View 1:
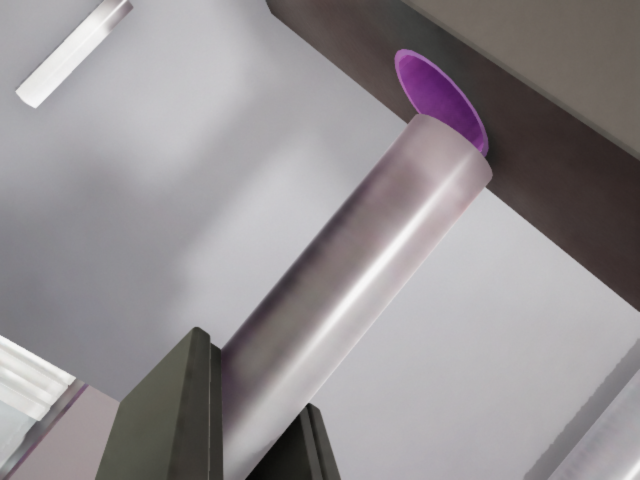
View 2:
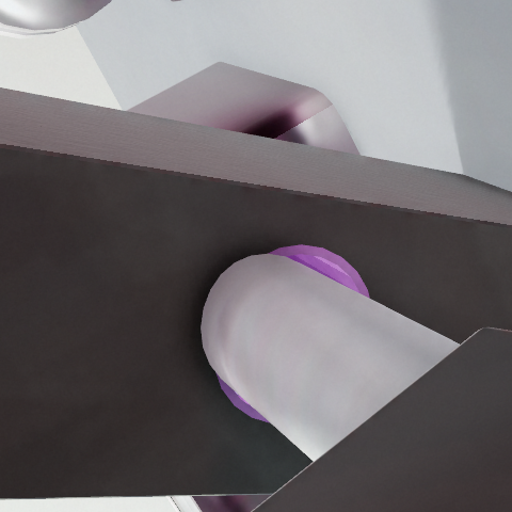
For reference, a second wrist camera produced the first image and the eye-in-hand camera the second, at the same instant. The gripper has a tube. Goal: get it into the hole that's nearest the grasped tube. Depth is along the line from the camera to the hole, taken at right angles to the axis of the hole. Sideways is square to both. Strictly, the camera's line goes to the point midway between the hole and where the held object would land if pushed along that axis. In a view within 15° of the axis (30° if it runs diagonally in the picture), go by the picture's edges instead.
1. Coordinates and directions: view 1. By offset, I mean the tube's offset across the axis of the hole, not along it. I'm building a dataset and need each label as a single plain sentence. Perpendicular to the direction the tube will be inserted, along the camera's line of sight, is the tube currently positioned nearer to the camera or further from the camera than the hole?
It is positioned nearer to the camera.
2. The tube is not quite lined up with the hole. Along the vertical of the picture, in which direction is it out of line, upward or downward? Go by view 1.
Downward
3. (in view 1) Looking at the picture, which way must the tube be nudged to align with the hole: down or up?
Up
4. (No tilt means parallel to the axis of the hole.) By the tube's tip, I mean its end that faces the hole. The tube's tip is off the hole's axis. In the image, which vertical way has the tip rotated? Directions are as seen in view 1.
Up
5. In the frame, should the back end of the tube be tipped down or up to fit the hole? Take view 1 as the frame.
up
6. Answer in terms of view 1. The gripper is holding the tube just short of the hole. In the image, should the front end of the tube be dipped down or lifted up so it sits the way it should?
down
